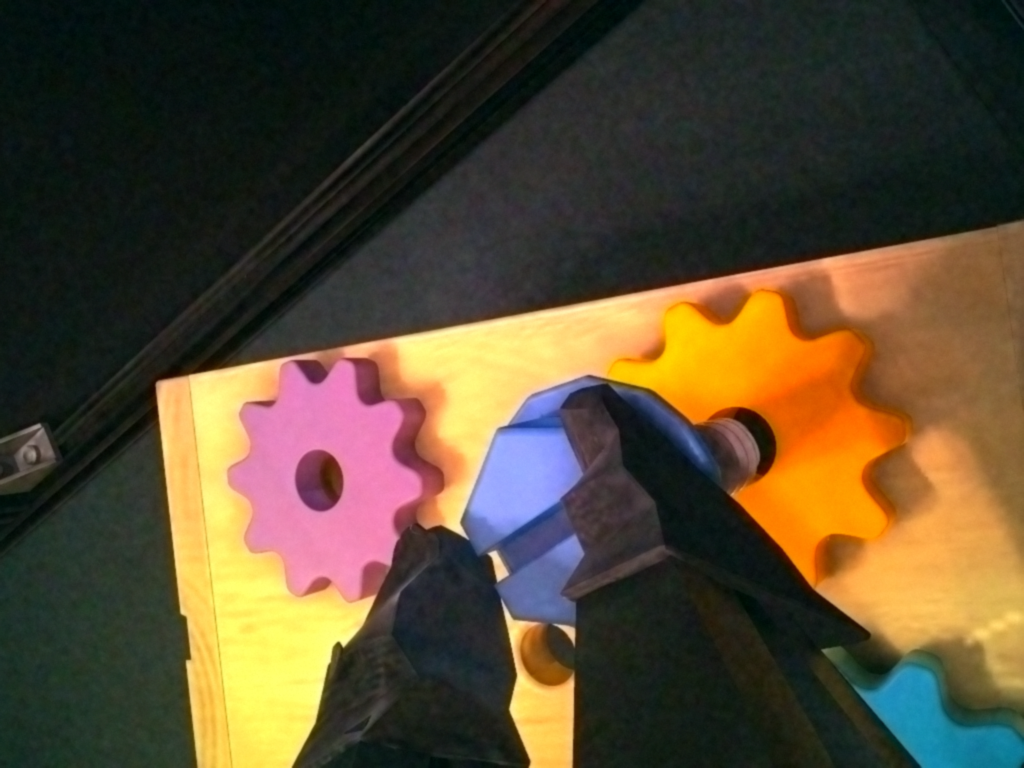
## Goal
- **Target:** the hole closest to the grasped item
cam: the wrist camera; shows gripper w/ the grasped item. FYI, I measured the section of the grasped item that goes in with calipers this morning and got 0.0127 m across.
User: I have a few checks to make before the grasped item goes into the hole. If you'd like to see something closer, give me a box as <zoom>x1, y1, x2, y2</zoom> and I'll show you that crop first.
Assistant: <zoom>670, 390, 820, 540</zoom>
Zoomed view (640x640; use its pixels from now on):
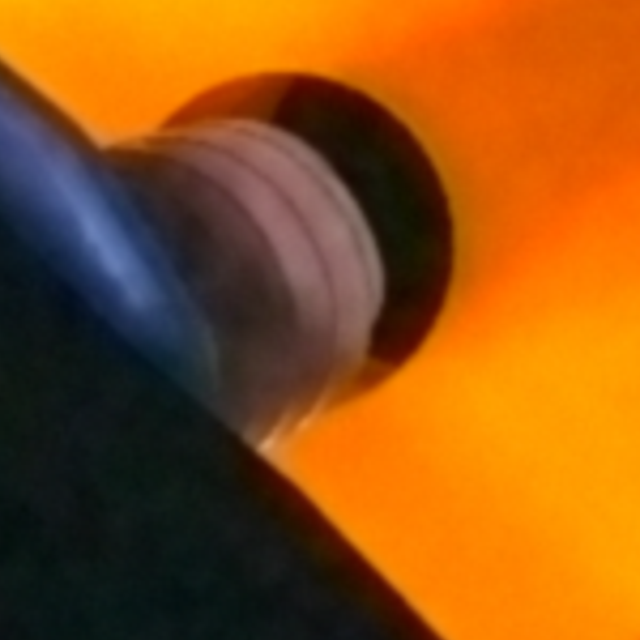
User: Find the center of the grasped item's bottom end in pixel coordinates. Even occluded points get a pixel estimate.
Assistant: (253, 252)
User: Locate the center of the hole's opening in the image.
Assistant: (283, 239)
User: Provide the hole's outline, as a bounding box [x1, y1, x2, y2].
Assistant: [121, 73, 451, 407]
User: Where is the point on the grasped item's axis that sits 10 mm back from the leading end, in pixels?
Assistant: (158, 291)
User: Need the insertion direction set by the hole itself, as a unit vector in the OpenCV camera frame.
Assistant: [0.49, -0.03, 0.87]
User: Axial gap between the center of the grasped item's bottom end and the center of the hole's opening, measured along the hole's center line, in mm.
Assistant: 3.6 mm
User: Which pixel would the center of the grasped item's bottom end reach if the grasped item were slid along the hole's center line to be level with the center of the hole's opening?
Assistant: (279, 244)
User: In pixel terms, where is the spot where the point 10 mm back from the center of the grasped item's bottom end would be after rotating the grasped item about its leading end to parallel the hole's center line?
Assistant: (174, 274)
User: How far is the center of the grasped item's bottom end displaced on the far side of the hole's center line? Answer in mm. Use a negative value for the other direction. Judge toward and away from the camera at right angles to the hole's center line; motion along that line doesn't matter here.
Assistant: 0.2
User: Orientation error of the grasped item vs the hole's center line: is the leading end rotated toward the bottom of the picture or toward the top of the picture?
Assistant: Up
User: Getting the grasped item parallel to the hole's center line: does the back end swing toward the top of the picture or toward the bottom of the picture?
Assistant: Up
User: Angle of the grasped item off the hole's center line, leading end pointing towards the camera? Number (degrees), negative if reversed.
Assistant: 5
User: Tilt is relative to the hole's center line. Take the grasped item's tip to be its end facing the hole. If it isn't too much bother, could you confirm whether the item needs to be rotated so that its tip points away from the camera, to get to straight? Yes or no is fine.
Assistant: Yes
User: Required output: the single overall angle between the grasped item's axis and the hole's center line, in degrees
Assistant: 5
